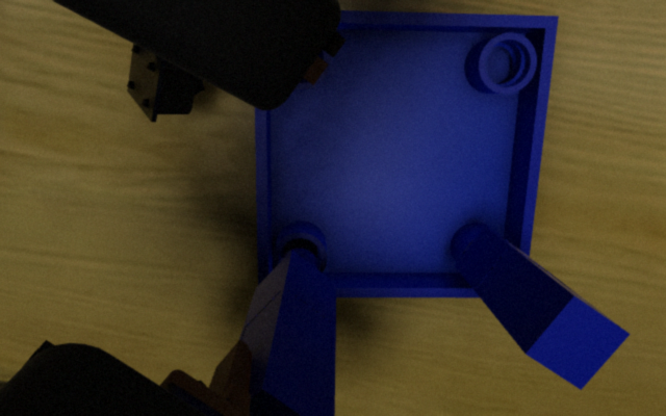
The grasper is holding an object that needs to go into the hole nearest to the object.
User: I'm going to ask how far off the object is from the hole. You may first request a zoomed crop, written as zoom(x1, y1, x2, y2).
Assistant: zoom(220, 180, 400, 360)
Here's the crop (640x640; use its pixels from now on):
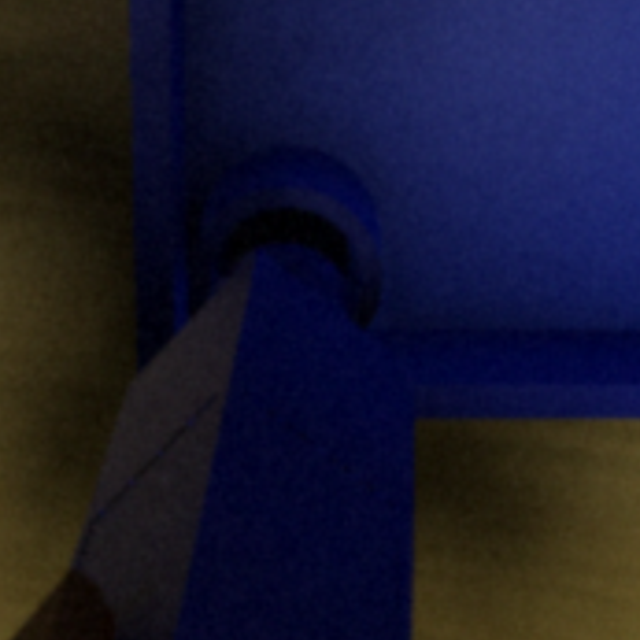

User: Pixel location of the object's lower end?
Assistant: (285, 299)

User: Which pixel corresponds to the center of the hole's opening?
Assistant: (286, 279)

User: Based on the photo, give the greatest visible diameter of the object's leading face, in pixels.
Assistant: 128

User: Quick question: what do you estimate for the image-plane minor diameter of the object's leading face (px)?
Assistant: 115

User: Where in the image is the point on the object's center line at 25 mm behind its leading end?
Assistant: (271, 379)

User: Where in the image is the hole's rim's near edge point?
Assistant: (292, 207)

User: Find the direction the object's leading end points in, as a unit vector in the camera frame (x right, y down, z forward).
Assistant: [0.01, -0.35, 0.94]

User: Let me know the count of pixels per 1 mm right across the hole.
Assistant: 6.1

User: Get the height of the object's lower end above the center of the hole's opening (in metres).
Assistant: 0.010

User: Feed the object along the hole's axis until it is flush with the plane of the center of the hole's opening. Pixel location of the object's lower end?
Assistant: (287, 278)

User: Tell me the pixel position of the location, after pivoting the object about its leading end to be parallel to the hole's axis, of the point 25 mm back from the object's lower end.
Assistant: (280, 360)

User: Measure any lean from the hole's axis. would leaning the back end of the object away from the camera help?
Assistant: no

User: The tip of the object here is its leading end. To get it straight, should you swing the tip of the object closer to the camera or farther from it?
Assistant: farther

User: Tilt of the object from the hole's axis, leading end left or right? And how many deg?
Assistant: 2 degrees right

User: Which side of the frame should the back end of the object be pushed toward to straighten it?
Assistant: Right
